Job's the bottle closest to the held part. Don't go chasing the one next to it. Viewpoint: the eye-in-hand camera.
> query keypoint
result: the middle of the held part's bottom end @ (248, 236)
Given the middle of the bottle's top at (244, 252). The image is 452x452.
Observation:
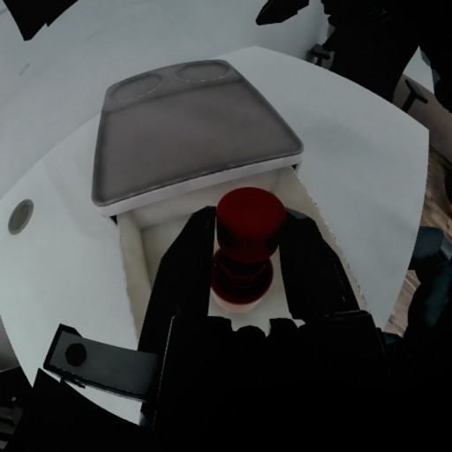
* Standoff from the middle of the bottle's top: 6 mm
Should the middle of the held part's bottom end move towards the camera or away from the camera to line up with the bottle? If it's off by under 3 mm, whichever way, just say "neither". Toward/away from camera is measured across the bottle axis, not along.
Towards
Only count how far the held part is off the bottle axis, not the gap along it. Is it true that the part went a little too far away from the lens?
Yes
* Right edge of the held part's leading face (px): (278, 241)
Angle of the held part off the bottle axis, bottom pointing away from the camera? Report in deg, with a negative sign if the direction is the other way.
-12
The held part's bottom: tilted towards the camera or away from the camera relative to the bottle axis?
Towards
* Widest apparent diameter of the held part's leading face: 62 px
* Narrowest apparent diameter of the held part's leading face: 49 px
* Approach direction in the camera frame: [0.01, 0.47, 0.88]
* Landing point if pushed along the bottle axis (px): (247, 241)
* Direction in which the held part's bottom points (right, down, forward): [-0.01, 0.65, 0.76]
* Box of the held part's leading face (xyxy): [217, 214, 278, 263]
